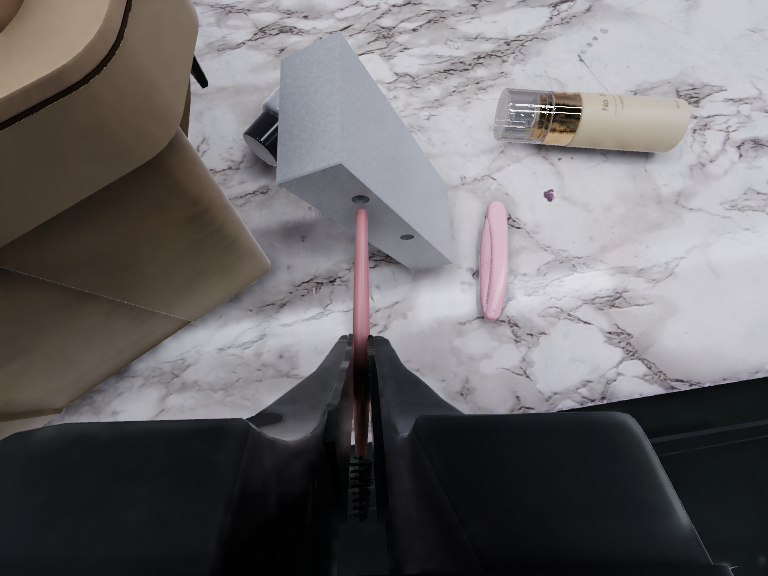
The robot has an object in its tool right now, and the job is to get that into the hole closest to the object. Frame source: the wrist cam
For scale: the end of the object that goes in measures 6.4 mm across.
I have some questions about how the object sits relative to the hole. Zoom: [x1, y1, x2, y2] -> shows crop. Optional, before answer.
[320, 190, 420, 290]
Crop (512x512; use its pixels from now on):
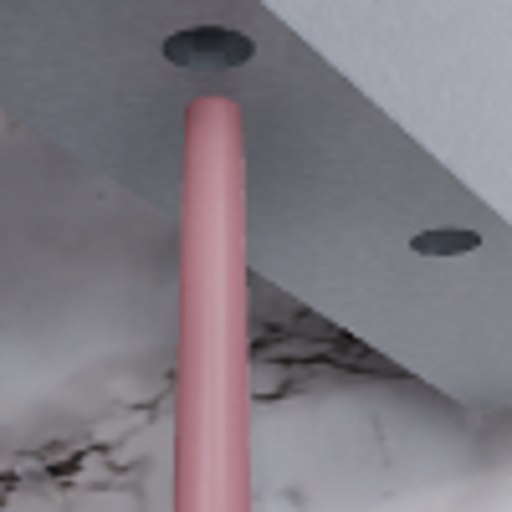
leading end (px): [212, 102]
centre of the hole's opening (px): [208, 49]
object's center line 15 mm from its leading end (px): [212, 281]
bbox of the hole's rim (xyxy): [161, 27, 254, 70]
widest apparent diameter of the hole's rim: 93 px
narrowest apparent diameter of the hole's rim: 44 px
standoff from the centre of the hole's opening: 1.5 mm
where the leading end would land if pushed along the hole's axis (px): [212, 85]
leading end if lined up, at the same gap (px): [208, 66]
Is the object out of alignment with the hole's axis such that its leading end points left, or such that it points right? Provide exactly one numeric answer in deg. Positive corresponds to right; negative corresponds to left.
+1
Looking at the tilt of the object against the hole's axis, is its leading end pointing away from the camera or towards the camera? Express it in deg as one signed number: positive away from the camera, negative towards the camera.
-4
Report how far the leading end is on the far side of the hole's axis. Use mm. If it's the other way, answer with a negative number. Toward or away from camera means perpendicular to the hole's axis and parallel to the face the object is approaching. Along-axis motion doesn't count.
+6.3
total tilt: 4°
